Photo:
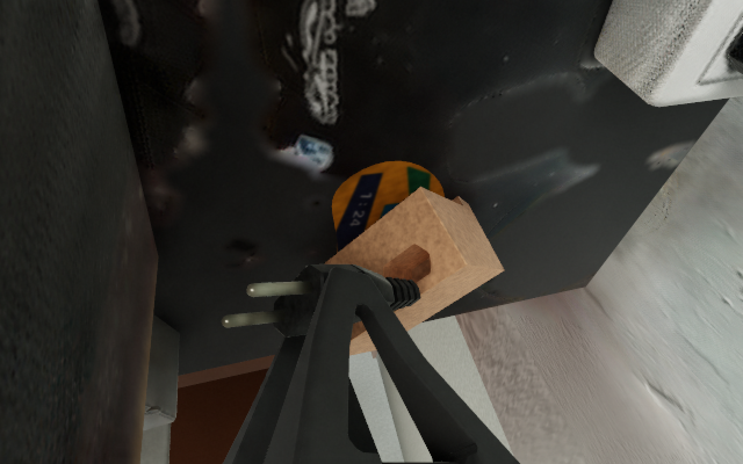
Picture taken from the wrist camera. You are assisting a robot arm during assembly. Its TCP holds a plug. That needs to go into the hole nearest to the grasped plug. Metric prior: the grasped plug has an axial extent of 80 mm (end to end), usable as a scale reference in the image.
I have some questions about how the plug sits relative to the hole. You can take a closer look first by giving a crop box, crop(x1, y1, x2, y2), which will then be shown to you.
crop(220, 134, 550, 464)
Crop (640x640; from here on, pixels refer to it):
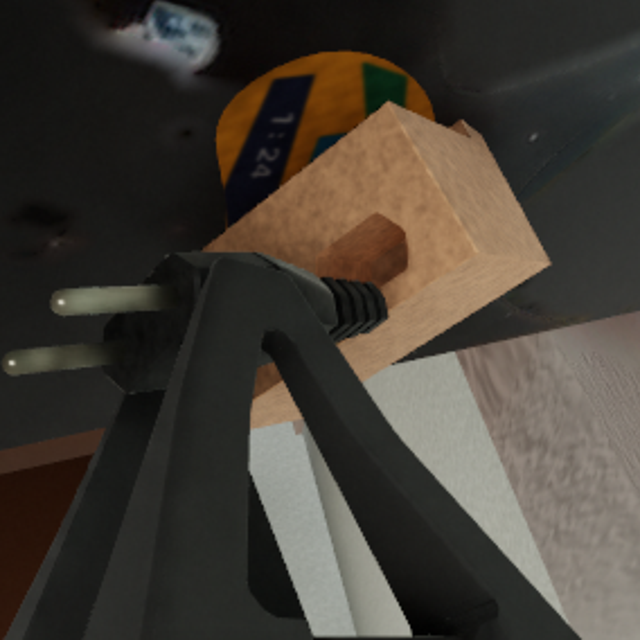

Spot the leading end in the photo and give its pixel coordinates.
(369, 307)

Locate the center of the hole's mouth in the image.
(359, 262)

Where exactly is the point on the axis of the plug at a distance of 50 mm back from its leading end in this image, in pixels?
(186, 322)

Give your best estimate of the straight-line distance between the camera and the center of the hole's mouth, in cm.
18.6 cm

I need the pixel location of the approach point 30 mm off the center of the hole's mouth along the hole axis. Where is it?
(285, 254)

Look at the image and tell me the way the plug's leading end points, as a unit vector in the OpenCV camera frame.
[0.72, 0.05, 0.69]

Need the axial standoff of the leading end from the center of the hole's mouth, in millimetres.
2 mm

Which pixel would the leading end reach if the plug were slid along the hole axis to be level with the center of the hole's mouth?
(373, 307)

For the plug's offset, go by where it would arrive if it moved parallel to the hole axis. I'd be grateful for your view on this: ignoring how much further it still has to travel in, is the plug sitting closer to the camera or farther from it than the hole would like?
closer

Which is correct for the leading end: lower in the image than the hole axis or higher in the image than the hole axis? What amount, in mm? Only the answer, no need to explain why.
lower, 10 mm

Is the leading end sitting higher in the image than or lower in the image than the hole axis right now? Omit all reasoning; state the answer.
lower

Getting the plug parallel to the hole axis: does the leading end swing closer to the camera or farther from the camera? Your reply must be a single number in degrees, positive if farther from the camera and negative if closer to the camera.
+12

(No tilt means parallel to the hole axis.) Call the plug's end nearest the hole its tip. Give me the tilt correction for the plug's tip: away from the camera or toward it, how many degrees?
Away from the camera, 12°

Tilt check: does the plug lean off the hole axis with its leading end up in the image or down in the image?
up

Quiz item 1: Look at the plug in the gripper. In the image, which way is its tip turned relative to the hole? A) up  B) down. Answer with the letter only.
A

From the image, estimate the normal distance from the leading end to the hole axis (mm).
11 mm
